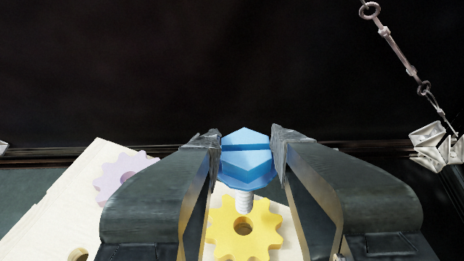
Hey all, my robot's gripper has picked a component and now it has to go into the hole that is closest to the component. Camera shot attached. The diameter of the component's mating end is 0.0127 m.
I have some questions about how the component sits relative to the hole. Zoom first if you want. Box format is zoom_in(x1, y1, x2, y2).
zoom_in(200, 160, 300, 260)
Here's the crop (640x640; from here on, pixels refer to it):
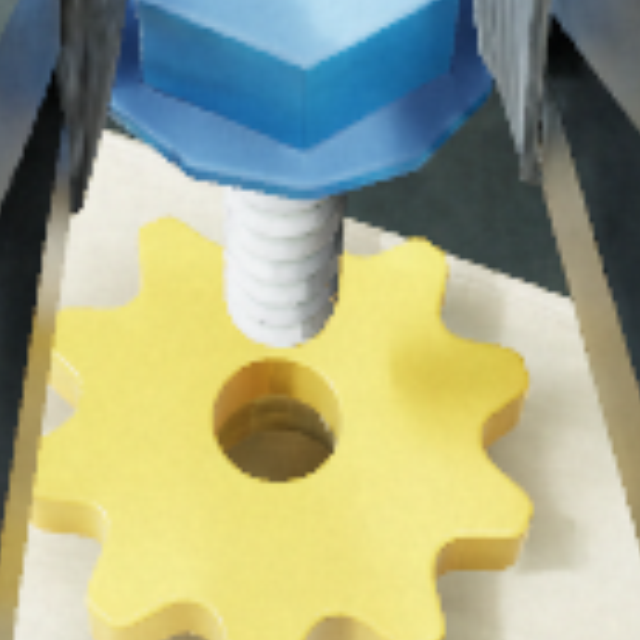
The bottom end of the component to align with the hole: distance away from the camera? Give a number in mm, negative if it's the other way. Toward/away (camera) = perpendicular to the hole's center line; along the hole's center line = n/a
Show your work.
Bottom at (282, 295), hole at (277, 418)
Gap along the axis ≈ 18.7 mm
Pushed straight in, it lands at (278, 380)
Its miss has a component of 38.0 px farther from the camera
Scale that way ≈ 9.03 px/mm
Offset = 38.0 / 9.03 = 4.2 mm
Final answer: -4.2
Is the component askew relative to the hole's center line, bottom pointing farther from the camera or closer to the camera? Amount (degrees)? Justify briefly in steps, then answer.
Bottom at (282, 295)
30 mm back along its center line: (287, 126)
If it were straight, that would be at (290, 131)
The difference has a component of 4.2 px farther from the camera
At about 9.84 px/mm, that's 4.2 / 9.84 = 0.4 mm
Its top leans asin(0.4 / 30) = 1° that way, so its bottom points closer to the camera
Final answer: Closer, 1 degree
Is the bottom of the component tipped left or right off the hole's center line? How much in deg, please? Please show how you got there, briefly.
Bottom at (282, 295)
30 mm back along its center line: (287, 126)
If it were straight, that would be at (290, 131)
The difference has a component of 3.2 px left
At about 11.51 px/mm, that's 3.2 / 11.51 = 0.3 mm
Its top leans asin(0.3 / 30) = 1° that way, so its bottom points right
Final answer: Right, 1 degree
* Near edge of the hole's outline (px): (274, 481)
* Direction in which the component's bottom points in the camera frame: [0.02, 0.67, 0.74]
